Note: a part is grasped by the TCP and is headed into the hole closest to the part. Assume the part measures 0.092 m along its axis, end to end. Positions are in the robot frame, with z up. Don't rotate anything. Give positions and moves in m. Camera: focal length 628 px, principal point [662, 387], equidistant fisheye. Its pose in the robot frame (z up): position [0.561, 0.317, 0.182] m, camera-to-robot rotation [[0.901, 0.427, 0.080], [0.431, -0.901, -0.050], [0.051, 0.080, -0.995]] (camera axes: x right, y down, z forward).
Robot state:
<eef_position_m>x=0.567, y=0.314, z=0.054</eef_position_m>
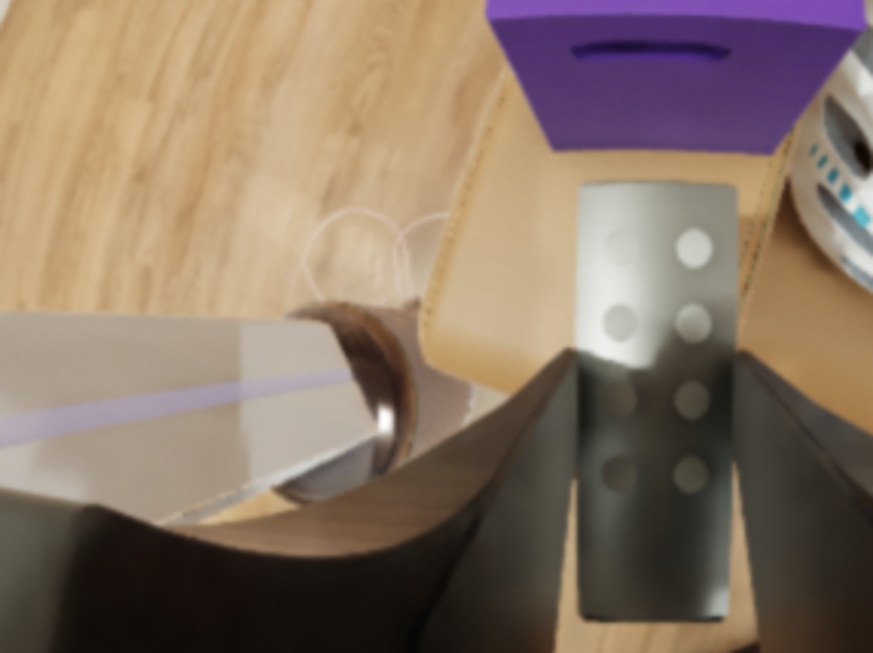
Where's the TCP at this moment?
x=0.567, y=0.314, z=0.054
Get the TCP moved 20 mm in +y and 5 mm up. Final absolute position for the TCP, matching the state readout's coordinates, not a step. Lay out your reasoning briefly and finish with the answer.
Now at x=0.567, y=0.314, z=0.054
Move by x=0.000, y=0.020, z=0.005
x: 0.567 + 0.000 = 0.567
y: 0.314 + 0.020 = 0.334
z: 0.054 + 0.005 = 0.059
So: x=0.567, y=0.334, z=0.059
